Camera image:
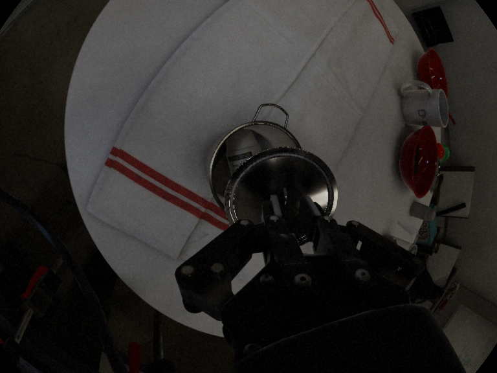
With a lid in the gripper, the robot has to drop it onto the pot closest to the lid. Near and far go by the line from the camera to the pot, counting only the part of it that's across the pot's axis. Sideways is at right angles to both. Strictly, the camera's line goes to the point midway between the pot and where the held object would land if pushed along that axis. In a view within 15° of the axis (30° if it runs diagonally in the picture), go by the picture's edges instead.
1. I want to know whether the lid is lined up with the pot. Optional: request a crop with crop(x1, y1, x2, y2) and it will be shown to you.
crop(100, 90, 370, 360)
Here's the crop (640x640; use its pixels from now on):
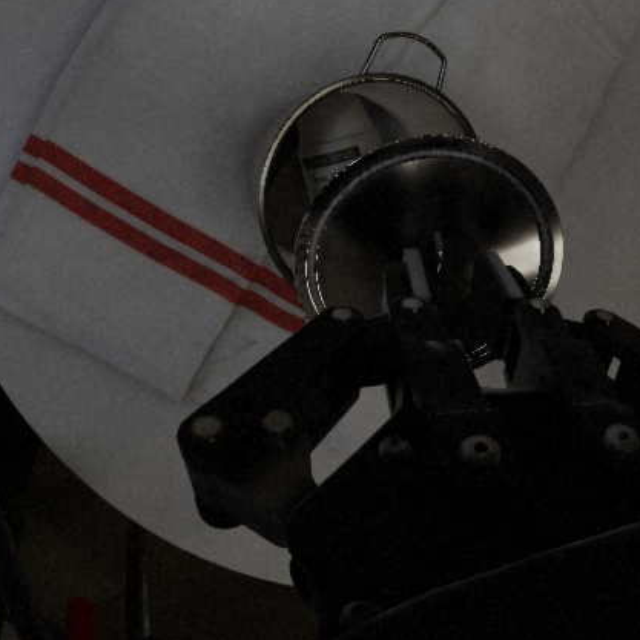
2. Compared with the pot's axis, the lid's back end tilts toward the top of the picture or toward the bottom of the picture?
Down
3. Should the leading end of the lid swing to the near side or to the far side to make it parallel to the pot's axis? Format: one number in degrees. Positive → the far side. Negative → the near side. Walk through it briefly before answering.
Leading end at (431, 269)
10 mm back along its center line: (435, 282)
If it were straight, that would be at (445, 277)
The difference has a component of 4.9 px to the near side
At about 2.35 px/mm, that's 4.9 / 2.35 = 2.1 mm
Its back end leans asin(2.1 / 10) = 12° that way, so its leading end points to the far side
Final answer: -12
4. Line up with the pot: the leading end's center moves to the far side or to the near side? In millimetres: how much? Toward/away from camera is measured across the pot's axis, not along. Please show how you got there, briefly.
Leading end at (431, 269), pot at (384, 199)
Gap along the axis ≈ 20.4 mm
Pushed straight on, it lands at (408, 254)
Its miss has a component of 47.4 px to the far side
Scale that way ≈ 2.27 px/mm
Offset = 47.4 / 2.27 = 20.9 mm
Final answer: 20.9 mm to the near side
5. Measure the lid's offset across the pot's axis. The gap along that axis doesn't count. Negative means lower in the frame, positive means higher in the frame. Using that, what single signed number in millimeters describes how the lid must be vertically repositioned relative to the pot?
+14.4 mm
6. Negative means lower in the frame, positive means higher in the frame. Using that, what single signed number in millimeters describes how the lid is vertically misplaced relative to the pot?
-14.4 mm
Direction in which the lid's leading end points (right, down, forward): [0.02, -0.38, 0.92]
